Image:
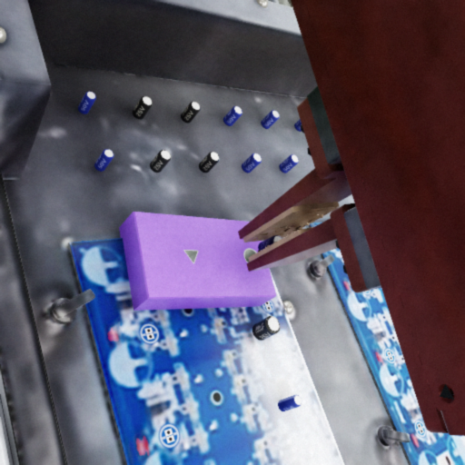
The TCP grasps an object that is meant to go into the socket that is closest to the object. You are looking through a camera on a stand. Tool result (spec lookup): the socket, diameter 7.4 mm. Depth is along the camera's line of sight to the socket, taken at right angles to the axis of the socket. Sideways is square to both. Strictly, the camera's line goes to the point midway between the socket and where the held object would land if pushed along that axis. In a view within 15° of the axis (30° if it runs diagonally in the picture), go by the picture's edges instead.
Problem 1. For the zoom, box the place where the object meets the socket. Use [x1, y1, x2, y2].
[220, 210, 320, 310]
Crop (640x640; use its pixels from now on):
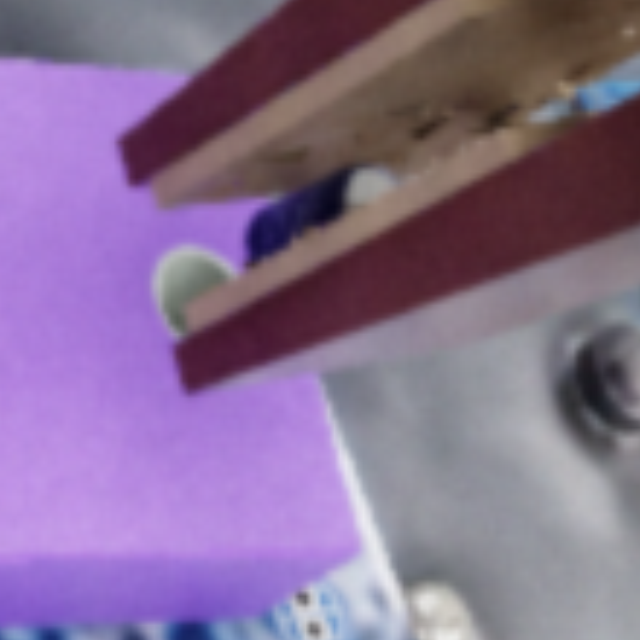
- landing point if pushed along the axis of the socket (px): (205,304)
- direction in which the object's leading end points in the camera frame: [-0.53, 0.31, 0.79]
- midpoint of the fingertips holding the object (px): (304,238)
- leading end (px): (278,251)
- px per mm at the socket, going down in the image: 14.4
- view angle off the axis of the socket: 45°
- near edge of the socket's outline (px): (173,325)
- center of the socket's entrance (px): (204,302)
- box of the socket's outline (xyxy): [160, 254, 248, 351]
